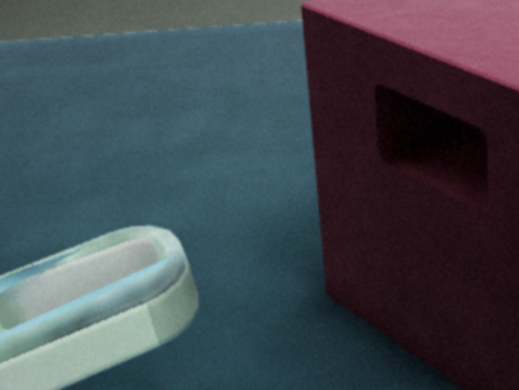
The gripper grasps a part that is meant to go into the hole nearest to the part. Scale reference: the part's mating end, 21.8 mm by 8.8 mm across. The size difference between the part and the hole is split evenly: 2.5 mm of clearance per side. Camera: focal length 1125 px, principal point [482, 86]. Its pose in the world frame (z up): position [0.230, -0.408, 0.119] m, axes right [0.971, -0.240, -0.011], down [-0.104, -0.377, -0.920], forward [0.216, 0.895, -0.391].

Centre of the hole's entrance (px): [428, 145]
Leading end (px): [188, 263]
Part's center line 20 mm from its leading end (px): [51, 319]
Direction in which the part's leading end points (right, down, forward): [0.85, -0.33, 0.42]
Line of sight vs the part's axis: 82°
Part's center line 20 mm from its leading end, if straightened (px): [55, 317]
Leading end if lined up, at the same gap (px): [226, 225]
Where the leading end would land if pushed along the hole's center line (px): [380, 185]
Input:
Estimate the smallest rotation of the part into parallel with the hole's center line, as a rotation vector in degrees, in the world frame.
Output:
[-4, 7, 11]
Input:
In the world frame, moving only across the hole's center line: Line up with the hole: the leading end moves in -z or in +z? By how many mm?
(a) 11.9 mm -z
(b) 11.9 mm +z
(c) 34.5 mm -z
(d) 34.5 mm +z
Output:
b
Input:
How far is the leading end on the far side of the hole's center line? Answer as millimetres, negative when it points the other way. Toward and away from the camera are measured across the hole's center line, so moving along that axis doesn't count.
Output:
17.5
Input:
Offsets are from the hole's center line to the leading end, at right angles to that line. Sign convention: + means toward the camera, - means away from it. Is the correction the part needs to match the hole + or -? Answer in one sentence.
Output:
The correction is +.
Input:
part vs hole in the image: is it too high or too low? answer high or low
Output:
low
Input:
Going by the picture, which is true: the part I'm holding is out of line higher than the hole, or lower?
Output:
lower
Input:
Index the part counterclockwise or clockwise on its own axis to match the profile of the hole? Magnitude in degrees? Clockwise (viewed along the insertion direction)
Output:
Clockwise, 1°
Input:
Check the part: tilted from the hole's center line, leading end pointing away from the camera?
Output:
No
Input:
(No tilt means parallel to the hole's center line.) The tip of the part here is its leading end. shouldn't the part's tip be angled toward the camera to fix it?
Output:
no
